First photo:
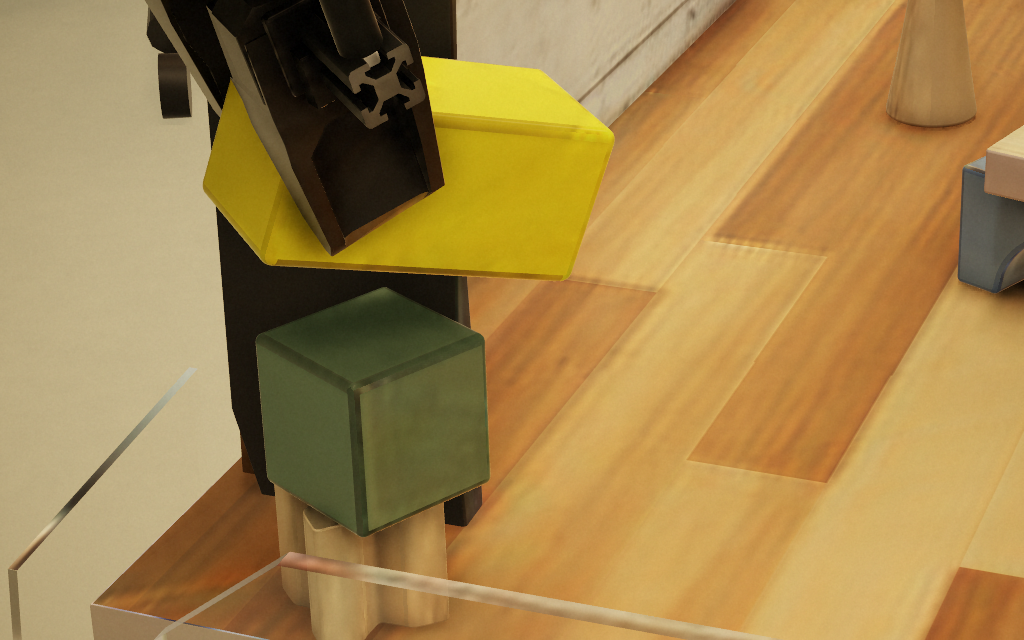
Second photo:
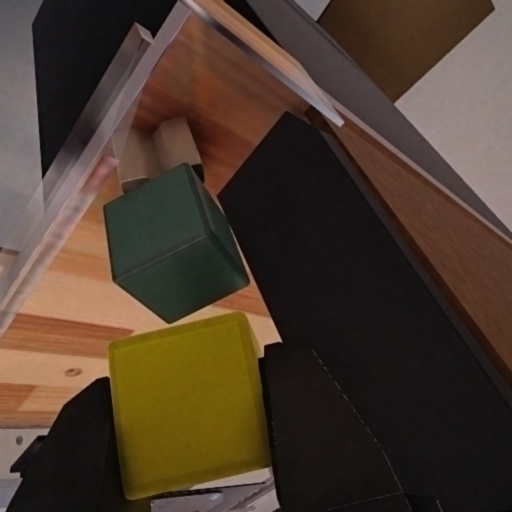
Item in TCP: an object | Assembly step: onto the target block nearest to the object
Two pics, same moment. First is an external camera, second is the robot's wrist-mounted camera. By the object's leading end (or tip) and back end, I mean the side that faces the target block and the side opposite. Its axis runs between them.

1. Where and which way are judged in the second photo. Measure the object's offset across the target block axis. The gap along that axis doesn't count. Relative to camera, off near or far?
Far
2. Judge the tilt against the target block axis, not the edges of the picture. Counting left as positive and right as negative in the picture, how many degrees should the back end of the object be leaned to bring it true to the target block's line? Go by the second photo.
-5°
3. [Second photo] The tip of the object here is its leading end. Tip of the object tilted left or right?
Right
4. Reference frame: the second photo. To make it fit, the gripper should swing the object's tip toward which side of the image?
Left
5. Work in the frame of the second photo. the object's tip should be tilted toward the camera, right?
no
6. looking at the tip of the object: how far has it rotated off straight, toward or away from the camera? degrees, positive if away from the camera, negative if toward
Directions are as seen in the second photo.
-18°
